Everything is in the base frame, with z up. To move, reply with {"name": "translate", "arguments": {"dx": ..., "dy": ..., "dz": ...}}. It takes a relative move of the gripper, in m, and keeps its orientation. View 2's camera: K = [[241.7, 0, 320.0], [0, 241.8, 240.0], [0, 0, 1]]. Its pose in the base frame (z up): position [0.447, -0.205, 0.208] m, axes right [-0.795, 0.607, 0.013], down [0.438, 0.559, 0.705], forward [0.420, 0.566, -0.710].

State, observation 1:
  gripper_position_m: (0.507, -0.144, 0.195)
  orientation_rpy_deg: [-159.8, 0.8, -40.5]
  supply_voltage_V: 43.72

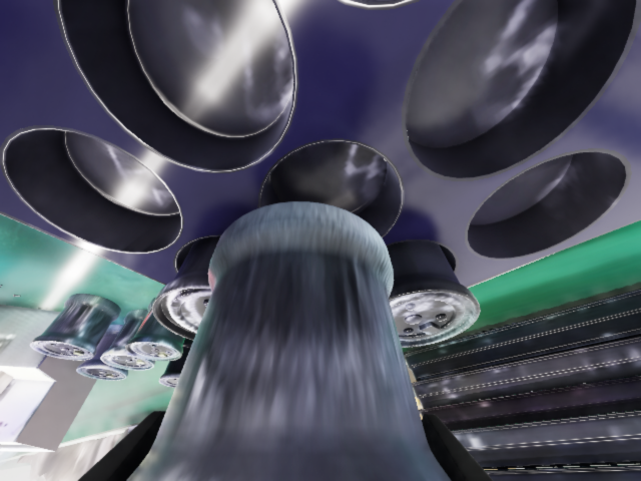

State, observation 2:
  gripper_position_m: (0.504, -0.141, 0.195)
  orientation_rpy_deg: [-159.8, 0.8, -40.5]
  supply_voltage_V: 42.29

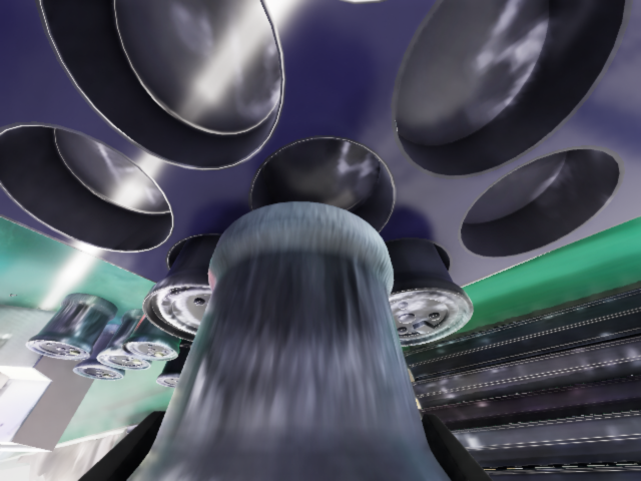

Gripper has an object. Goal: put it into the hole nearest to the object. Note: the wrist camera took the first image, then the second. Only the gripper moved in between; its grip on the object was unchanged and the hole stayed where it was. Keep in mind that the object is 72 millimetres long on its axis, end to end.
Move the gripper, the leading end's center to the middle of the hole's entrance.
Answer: {"name": "translate", "arguments": {"dx": -0.009, "dy": 0.002, "dz": -0.037}}
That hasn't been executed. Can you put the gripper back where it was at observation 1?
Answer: {"name": "translate", "arguments": {"dx": 0.003, "dy": -0.003, "dz": 0.000}}
